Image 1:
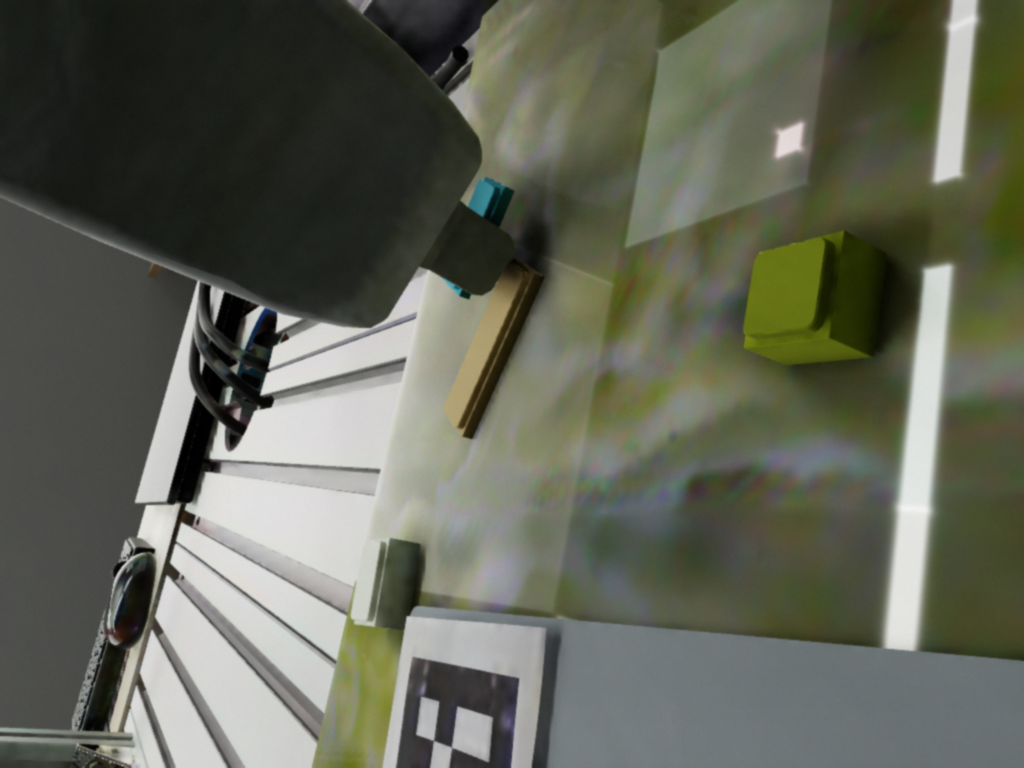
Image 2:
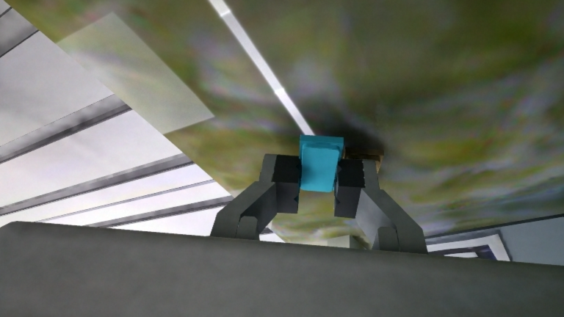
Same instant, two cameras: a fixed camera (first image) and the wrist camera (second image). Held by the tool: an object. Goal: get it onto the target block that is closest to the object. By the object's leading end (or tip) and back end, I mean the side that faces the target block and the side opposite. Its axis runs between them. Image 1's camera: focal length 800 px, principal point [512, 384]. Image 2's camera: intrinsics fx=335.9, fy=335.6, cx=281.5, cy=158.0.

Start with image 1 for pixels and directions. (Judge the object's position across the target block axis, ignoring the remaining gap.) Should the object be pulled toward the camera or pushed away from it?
pulled
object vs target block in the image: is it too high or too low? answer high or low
high
